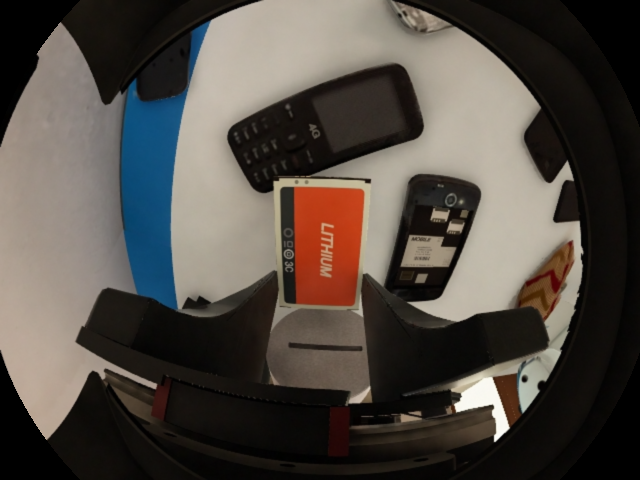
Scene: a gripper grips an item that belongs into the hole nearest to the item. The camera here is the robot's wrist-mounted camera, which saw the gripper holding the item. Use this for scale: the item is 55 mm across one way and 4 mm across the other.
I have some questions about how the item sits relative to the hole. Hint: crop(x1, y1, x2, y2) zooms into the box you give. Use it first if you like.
crop(160, 130, 450, 420)
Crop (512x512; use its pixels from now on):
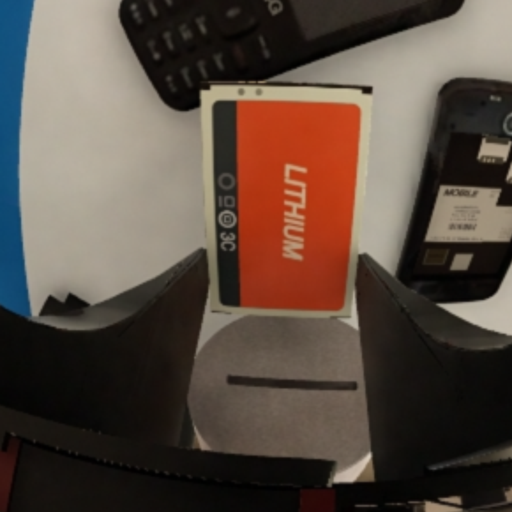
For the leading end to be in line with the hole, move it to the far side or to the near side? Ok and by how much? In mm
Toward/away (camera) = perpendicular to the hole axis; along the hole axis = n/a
14.2 mm to the near side
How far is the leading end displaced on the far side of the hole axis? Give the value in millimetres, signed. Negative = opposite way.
14.2
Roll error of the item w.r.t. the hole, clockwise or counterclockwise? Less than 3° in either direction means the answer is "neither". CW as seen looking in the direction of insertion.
neither
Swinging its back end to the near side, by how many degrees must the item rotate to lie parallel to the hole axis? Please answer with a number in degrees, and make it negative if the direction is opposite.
13
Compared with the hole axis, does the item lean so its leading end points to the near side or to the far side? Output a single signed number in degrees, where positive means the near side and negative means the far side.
13
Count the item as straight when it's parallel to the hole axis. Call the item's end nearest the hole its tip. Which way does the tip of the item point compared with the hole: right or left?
Right
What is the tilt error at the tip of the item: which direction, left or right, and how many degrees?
Right, 2°
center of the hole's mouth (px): (292, 384)
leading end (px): (280, 313)
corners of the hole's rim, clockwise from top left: (226, 374), (357, 381), (357, 390), (225, 383)
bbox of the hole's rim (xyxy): [225, 374, 357, 390]
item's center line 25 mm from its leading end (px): (281, 257)
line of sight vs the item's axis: 54°
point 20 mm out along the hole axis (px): (295, 358)
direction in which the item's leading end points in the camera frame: [-0.02, 0.94, 0.34]
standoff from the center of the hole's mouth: 29.6 mm
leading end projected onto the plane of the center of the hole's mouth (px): (277, 356)
